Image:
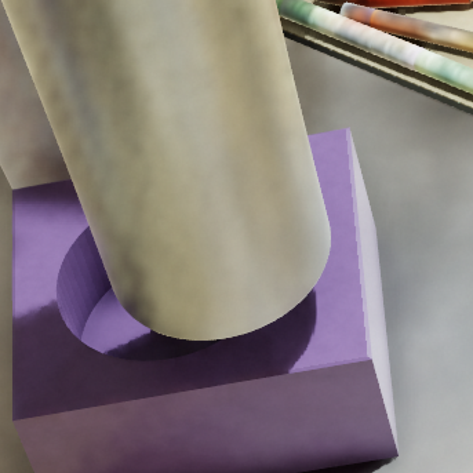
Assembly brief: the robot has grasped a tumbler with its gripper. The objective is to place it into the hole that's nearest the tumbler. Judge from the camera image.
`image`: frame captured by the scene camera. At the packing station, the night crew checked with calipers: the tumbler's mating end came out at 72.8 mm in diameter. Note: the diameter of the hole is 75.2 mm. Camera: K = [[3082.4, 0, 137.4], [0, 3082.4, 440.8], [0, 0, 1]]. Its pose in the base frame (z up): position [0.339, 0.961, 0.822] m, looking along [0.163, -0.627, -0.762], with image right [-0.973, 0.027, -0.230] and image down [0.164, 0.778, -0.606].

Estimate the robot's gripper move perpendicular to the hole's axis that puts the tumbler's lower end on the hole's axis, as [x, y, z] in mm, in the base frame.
[23.1, -20.6, 0.0]
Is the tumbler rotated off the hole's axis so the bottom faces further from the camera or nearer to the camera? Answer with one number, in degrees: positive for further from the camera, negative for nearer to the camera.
0
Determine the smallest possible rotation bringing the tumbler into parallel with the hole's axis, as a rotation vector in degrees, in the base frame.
[0, 0, 0]
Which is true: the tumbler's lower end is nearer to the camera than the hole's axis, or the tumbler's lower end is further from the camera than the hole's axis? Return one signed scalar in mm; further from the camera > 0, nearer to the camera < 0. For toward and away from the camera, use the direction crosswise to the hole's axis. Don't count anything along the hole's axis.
-24.7
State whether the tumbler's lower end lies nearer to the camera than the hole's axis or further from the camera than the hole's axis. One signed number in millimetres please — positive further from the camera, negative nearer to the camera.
-24.7
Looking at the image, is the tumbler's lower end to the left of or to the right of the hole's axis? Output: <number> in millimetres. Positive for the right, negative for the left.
+18.5
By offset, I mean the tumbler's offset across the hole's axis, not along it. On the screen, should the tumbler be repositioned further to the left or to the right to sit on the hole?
It should be repositioned further to the left.
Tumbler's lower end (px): (221, 256)
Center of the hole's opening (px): (166, 272)
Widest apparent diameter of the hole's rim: 227 px
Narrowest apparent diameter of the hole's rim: 165 px
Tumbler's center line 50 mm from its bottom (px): (188, 150)
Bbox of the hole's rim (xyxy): [56, 187, 277, 360]
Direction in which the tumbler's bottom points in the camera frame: [0.22, 0.61, 0.76]
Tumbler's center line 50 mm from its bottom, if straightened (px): (187, 151)
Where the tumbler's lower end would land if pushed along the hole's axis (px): (237, 307)
